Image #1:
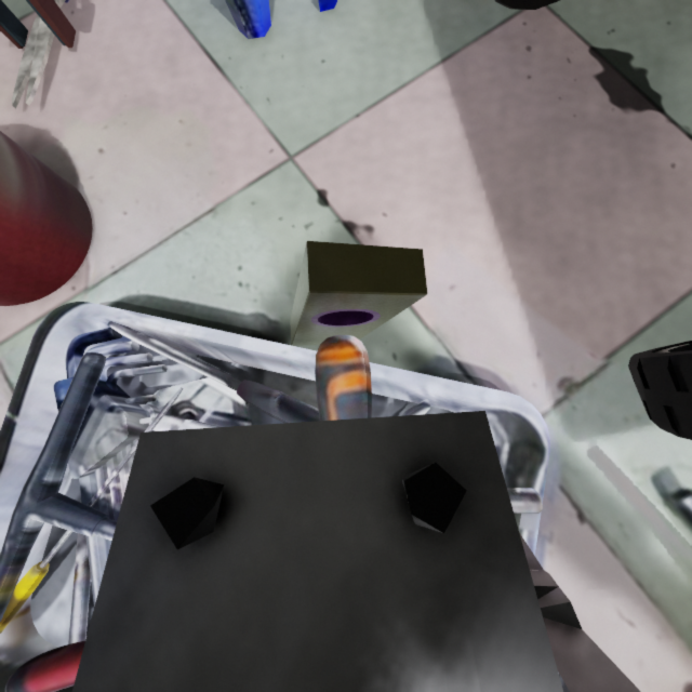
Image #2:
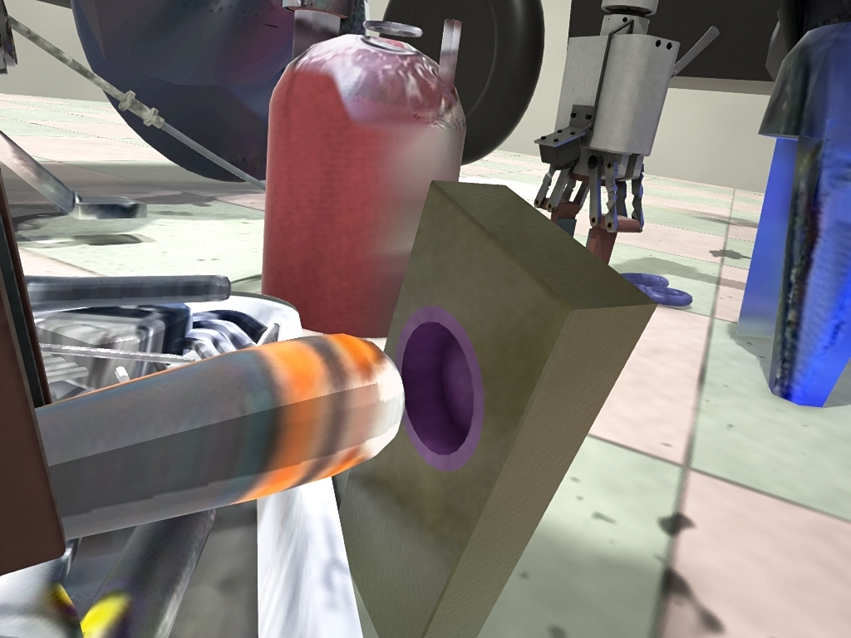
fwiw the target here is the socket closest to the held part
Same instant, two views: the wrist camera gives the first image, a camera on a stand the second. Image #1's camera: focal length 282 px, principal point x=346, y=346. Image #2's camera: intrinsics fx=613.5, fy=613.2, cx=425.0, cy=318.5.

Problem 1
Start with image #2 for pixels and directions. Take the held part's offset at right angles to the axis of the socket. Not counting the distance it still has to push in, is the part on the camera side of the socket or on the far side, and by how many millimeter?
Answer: On the far side, 3 mm.

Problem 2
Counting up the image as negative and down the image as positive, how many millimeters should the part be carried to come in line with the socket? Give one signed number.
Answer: +2 mm

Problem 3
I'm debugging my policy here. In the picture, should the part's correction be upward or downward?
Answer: Downward

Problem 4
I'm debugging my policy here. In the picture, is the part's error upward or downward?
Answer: Upward

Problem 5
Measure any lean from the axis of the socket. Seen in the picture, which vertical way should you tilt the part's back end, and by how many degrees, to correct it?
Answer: Up, 6.0°

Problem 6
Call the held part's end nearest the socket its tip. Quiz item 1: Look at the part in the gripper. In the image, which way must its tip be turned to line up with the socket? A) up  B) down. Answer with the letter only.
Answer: B

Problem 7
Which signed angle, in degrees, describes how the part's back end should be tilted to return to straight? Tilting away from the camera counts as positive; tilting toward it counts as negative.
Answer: -3.3°
